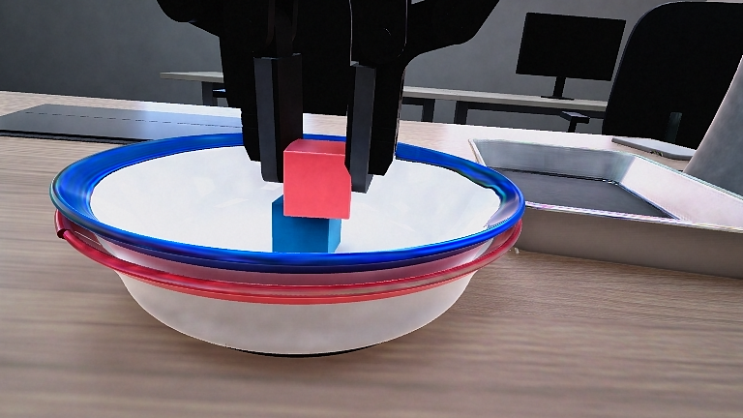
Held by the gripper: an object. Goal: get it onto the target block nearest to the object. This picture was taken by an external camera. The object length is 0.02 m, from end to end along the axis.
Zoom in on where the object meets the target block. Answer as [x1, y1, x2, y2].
[240, 110, 430, 300]
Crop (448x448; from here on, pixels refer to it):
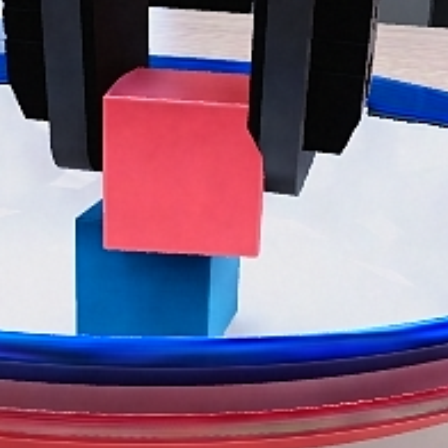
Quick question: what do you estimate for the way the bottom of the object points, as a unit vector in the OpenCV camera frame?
[-0.07, 0.94, 0.34]
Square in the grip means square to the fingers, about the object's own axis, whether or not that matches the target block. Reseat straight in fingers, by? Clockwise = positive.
+9.3°
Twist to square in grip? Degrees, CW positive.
+9.3°
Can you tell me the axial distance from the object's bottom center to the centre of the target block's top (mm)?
0.4
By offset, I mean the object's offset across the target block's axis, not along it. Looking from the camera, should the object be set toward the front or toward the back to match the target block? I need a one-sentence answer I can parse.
It should be set toward the back.
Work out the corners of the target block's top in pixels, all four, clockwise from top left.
(73, 217), (122, 180), (244, 194), (212, 234)
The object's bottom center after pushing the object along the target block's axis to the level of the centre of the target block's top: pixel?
(188, 231)
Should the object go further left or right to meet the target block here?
left
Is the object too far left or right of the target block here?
right
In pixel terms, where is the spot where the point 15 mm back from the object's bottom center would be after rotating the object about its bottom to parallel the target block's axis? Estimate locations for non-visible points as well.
(192, 123)
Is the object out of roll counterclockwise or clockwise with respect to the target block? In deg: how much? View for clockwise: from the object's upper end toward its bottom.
10.4° counterclockwise
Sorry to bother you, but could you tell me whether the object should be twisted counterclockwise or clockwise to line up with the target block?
Clockwise
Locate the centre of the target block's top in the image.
(163, 205)
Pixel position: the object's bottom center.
(188, 228)
